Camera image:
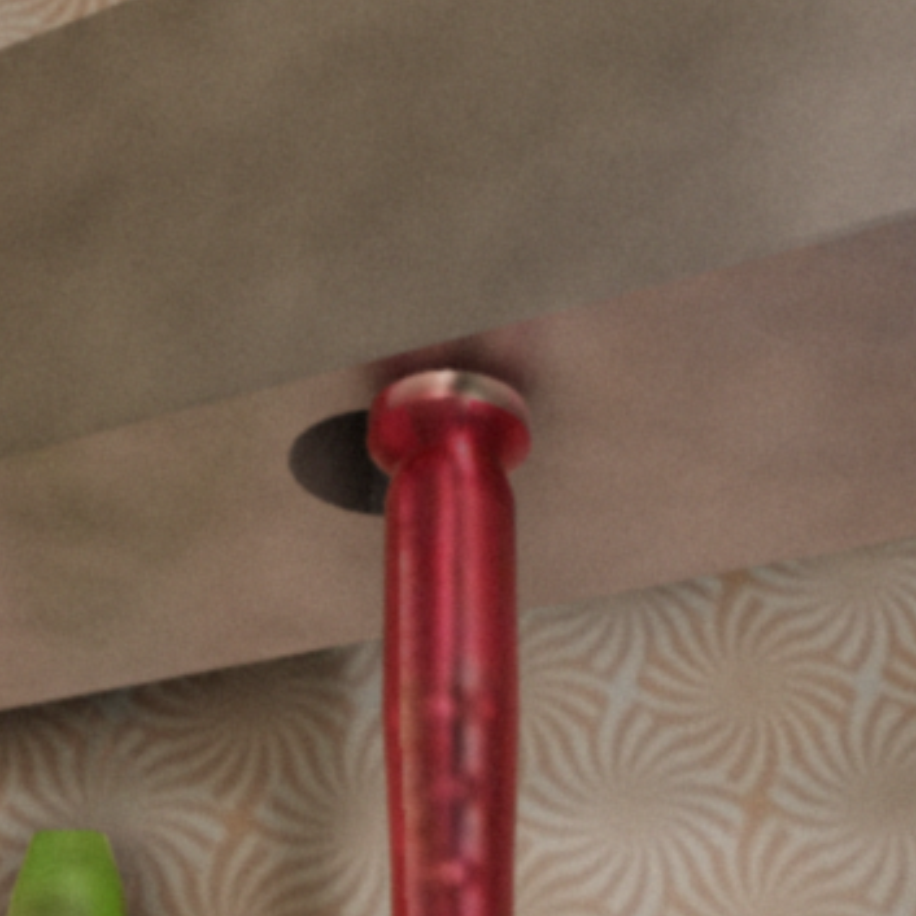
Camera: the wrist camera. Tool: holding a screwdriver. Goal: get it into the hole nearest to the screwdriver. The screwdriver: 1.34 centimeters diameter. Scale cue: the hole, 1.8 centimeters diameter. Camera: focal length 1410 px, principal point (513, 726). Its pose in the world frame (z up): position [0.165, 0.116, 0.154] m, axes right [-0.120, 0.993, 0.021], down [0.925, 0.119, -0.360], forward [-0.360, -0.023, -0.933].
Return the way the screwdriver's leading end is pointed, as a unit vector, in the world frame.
[-0.99, -0.14, -0.03]
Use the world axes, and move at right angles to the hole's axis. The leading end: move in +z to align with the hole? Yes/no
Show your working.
Move right ≈ -5.1 mm, along [-0.14, 0.99, -0.04]
Move away from the camera ≈ 10.2 mm, along [0.01, -0.04, -1.00]
z: -5.1 × -0.04 + 10.2 × -1.0 = -10.0 mm
Final answer: no
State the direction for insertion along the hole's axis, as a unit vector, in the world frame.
[-0.99, -0.14, 0.00]
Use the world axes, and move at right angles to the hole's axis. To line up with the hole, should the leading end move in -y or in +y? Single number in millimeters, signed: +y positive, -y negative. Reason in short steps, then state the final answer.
Move right ≈ -5.1 mm, along [-0.14, 0.99, -0.04]
Move away from the camera ≈ 10.2 mm, along [0.01, -0.04, -1.00]
y: -5.1 × 0.99 + 10.2 × -0.04 = -5.5 mm
Final answer: -5.5
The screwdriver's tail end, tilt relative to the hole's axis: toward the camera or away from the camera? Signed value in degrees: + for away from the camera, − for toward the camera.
-2
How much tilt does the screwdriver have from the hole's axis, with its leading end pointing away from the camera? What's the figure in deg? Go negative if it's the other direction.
2
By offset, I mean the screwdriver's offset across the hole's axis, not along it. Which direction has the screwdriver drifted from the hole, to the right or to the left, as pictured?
It has drifted to the right.
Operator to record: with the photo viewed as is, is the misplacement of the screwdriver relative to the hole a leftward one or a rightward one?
Rightward
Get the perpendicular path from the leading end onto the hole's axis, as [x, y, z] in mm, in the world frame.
[0.8, -5.5, -10.0]
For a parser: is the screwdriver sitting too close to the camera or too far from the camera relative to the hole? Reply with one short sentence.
It is too close to the camera.
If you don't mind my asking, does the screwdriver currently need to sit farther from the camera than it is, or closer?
farther
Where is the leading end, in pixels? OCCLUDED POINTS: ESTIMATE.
(449, 410)
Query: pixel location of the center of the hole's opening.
(390, 466)
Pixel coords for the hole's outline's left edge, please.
(288, 464)
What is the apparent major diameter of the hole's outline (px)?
203
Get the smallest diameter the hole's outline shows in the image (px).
107
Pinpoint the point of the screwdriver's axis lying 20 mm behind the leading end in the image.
(450, 625)
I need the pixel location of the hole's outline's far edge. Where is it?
(391, 516)
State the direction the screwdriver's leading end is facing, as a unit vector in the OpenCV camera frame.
[-0.02, -0.92, 0.39]
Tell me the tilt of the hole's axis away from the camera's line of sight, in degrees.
58
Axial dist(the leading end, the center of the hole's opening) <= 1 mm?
yes
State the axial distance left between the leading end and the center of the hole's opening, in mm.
0.8
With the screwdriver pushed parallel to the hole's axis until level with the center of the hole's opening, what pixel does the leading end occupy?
(449, 401)
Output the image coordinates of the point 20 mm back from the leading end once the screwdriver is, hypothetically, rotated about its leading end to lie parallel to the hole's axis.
(450, 628)
